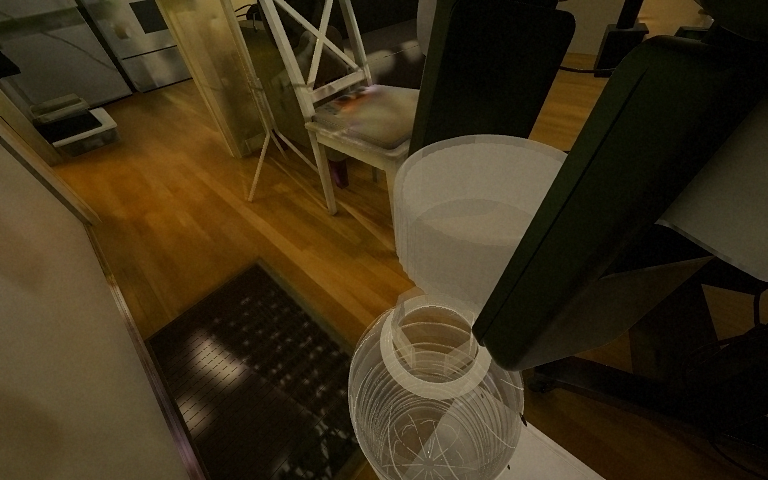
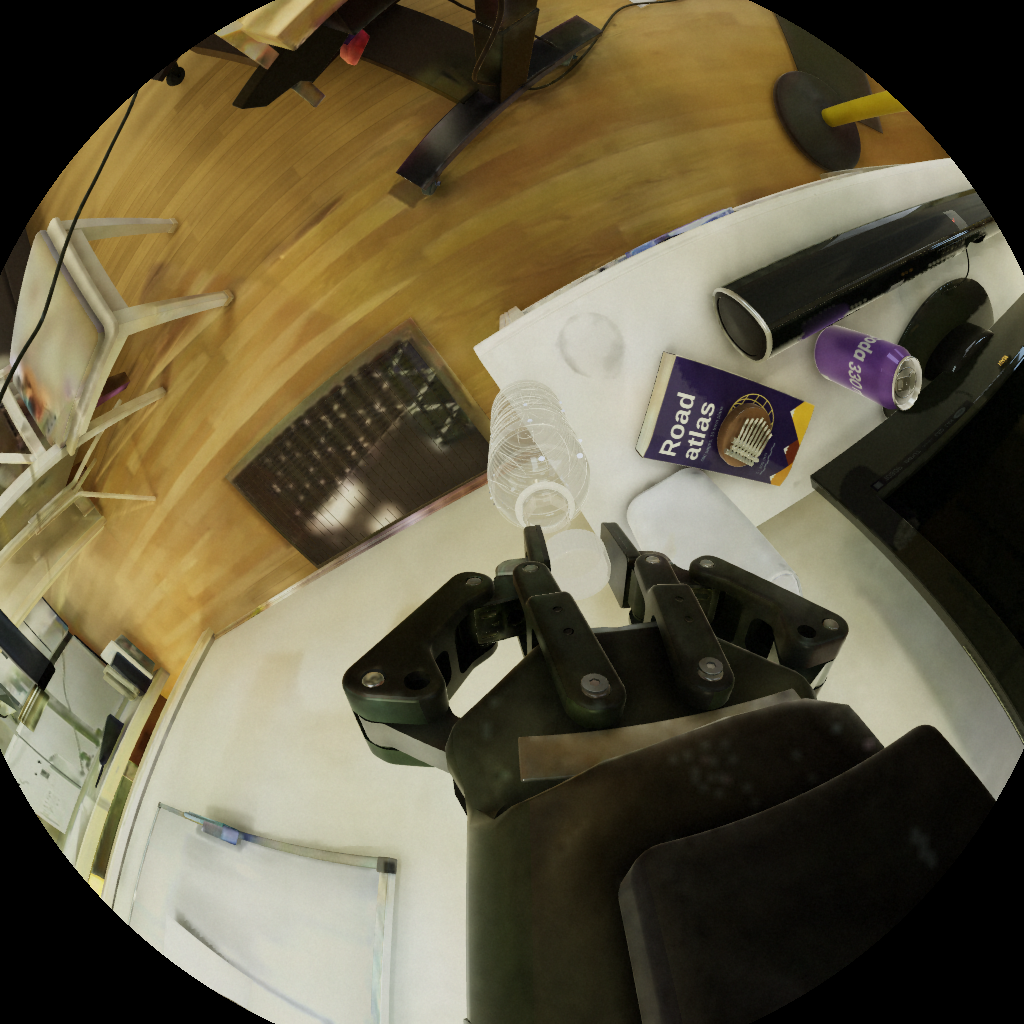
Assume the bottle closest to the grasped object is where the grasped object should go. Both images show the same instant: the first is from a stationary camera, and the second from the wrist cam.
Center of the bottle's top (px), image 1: (435, 316)
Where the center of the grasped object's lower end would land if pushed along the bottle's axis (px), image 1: (462, 335)
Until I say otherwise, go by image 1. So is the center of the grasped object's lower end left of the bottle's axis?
No
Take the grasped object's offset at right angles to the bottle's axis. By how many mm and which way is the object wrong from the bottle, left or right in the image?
7.2 mm right
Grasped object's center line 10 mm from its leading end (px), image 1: (487, 195)
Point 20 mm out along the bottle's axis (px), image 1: (438, 266)
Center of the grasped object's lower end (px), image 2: (572, 556)
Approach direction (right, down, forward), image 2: [-0.03, -0.54, 0.84]
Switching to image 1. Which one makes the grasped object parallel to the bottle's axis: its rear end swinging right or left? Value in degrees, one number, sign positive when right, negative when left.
0
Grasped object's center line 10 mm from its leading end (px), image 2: (576, 571)
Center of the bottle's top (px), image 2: (547, 522)
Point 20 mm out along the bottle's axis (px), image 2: (552, 546)
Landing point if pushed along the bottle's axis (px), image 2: (562, 515)
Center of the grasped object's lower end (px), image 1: (479, 242)
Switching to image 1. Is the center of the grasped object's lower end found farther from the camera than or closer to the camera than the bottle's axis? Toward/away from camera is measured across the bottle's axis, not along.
Closer
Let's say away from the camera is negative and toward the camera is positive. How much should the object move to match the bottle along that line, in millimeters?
-4.4 mm
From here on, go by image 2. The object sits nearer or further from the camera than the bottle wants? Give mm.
Nearer, 2.3 mm.
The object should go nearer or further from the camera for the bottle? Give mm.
Further, 2.3 mm.
